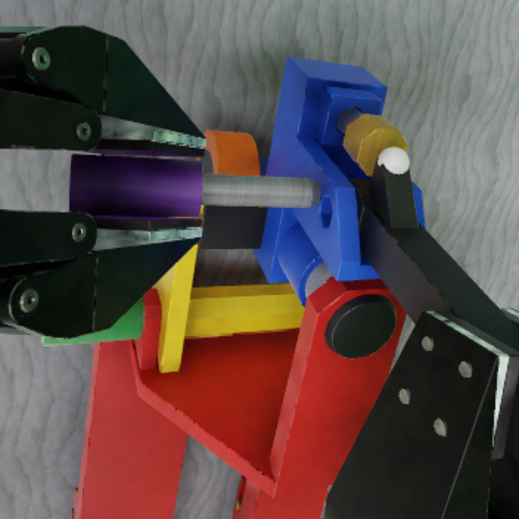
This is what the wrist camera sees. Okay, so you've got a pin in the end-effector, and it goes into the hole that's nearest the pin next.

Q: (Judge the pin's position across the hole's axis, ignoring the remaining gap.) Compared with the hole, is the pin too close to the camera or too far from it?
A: Too far

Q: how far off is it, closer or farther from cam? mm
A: farther, 2.7 mm

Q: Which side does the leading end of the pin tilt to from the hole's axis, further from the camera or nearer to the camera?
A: nearer

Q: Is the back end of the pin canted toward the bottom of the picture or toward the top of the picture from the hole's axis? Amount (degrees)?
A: 0 deg
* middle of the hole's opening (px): (325, 212)
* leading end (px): (317, 193)
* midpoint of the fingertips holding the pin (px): (138, 186)
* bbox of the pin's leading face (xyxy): [313, 180, 321, 206]
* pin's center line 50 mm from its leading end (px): (110, 185)
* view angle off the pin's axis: 74 deg
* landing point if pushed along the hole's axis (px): (322, 193)
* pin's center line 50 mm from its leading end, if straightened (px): (111, 184)
